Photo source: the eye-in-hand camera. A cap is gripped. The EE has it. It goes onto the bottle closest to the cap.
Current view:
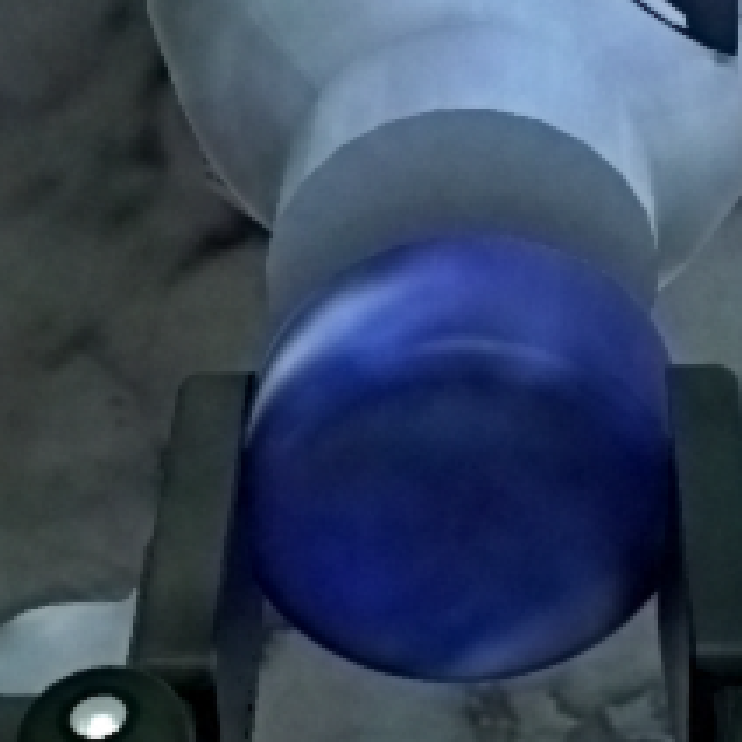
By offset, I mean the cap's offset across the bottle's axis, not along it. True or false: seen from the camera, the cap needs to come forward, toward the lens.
True
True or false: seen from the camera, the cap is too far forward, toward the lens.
False
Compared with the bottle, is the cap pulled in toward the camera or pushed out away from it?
Pushed out
